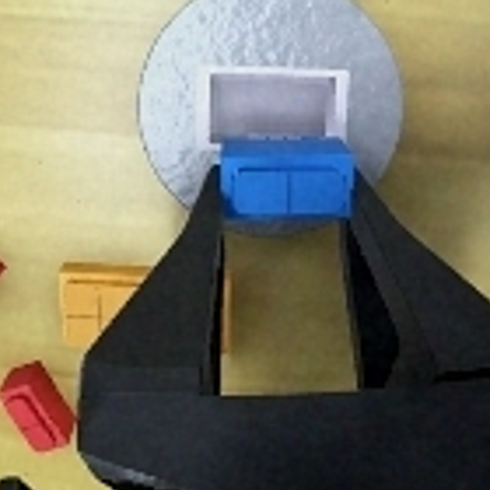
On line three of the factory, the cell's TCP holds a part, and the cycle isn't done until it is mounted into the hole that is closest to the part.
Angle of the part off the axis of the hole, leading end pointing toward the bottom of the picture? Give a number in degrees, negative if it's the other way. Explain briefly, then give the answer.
Leading end at (281, 166)
20 mm back along its center line: (288, 188)
If it were straight, that would be at (288, 187)
The difference has a component of 1.6 px toward the bottom of the picture
At about 4.11 px/mm, that's 1.6 / 4.11 = 0.4 mm
Its rear end leans asin(0.4 / 20) = 1° that way, so its leading end points toward the top of the picture
So: -1
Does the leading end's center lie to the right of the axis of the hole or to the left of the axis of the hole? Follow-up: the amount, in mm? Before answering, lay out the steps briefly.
Leading end at (281, 166), hole at (272, 109)
Gap along the axis ≈ 21.3 mm
Pushed straight in, it lands at (276, 149)
Its miss has a component of 3.3 px to the right
Scale that way ≈ 3.4 px/mm
Offset = 3.3 / 3.4 = 1.0 mm
So: 1.0 mm right
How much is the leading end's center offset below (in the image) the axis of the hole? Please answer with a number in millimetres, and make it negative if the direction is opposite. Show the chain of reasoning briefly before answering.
Leading end at (281, 166), hole at (272, 109)
Gap along the axis ≈ 21.3 mm
Pushed straight in, it lands at (276, 149)
Its miss has a component of 39.4 px toward the bottom of the picture
Scale that way ≈ 3.35 px/mm
Offset = 39.4 / 3.35 = 11.8 mm
So: 11.8
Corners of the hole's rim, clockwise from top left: (210, 72), (336, 76), (332, 146), (208, 143)
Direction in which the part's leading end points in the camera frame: [-0.12, -0.17, 0.98]
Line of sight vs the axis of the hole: 10°
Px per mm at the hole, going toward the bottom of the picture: 3.4
